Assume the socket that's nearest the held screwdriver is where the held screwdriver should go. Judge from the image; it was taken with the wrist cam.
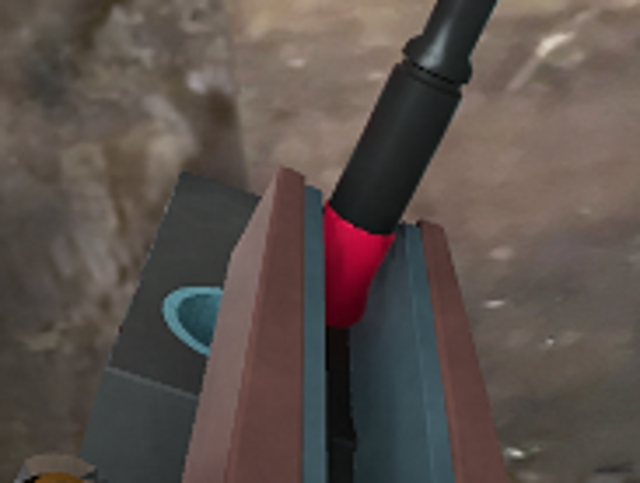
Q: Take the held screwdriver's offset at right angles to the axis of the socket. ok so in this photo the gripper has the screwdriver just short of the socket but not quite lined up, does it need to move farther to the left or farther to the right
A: farther to the left
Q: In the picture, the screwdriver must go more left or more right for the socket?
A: More left
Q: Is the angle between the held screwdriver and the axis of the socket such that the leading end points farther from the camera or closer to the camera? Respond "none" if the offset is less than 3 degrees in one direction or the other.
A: none
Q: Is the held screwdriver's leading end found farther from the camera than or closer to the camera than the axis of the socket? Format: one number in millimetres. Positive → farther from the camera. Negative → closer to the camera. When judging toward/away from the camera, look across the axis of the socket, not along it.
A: 2
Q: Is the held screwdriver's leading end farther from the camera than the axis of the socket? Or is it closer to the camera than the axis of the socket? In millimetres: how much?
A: 2 mm farther
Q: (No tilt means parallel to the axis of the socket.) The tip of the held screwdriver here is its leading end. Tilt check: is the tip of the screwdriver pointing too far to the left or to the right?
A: left
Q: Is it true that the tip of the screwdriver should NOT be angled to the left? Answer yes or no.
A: yes
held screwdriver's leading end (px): (318, 301)
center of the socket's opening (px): (235, 327)
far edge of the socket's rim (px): (247, 302)
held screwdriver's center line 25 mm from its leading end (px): (387, 163)
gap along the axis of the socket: 9 mm
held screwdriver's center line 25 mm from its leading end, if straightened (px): (377, 158)
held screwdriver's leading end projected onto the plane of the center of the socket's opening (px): (300, 346)
